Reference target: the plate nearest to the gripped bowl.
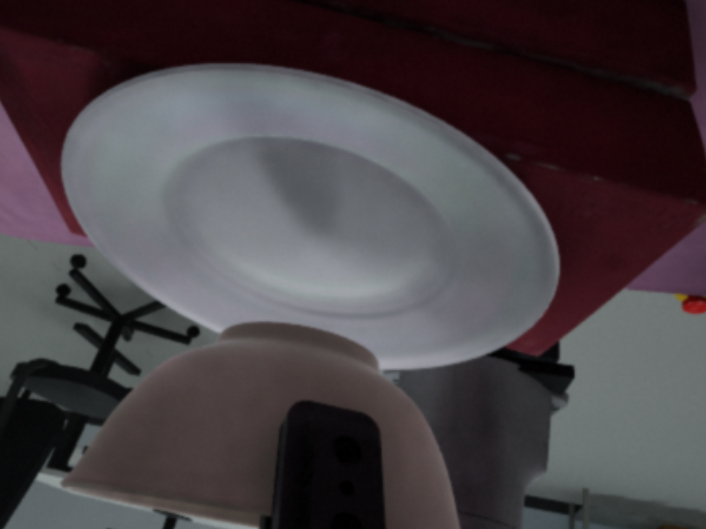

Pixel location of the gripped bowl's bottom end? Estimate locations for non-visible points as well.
x=298, y=354
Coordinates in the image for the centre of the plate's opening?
x=300, y=270
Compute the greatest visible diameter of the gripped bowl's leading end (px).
164 px
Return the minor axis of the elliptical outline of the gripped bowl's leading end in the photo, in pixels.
53 px
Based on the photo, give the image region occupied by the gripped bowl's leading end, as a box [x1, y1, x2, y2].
[218, 321, 379, 381]
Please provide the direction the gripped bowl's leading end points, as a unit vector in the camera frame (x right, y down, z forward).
[0.15, -0.89, 0.43]
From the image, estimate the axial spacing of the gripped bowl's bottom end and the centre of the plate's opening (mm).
32.8 mm
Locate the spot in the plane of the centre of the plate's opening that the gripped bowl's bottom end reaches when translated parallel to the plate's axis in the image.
x=320, y=276
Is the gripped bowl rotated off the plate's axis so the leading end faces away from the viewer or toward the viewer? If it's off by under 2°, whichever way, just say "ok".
toward
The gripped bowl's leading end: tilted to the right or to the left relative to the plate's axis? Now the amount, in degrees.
left, 4°
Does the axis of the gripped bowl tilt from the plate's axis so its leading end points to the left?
yes
